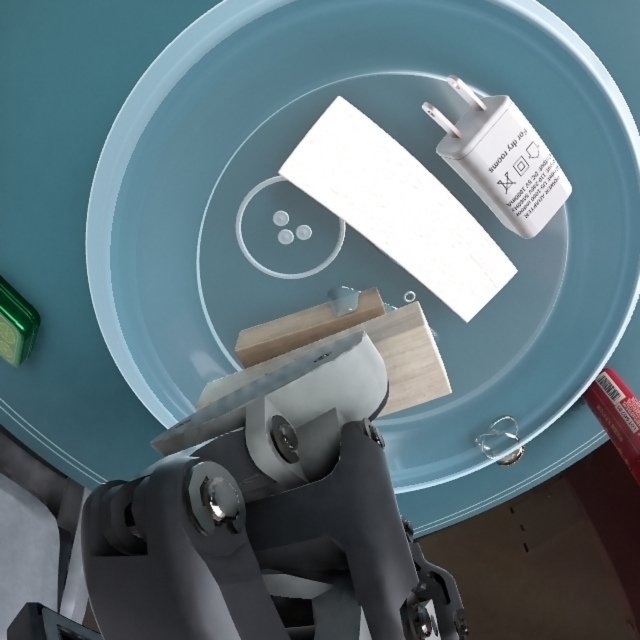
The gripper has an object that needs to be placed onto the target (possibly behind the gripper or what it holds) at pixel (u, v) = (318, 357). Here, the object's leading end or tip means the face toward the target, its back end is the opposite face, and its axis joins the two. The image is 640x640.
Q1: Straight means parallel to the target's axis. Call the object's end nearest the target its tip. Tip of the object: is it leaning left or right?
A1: Right.
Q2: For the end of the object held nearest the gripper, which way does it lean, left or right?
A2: left
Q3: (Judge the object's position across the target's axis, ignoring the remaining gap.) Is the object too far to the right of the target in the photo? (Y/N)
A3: N
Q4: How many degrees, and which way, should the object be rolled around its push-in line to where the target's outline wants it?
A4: 10° clockwise.
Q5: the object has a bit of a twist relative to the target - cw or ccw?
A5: ccw
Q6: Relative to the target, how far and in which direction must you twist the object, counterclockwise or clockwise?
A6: Twist it 10° clockwise.
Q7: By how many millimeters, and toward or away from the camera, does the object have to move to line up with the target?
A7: 2.7 mm toward the camera.
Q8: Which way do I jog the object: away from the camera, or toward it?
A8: toward
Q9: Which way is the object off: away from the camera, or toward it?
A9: away
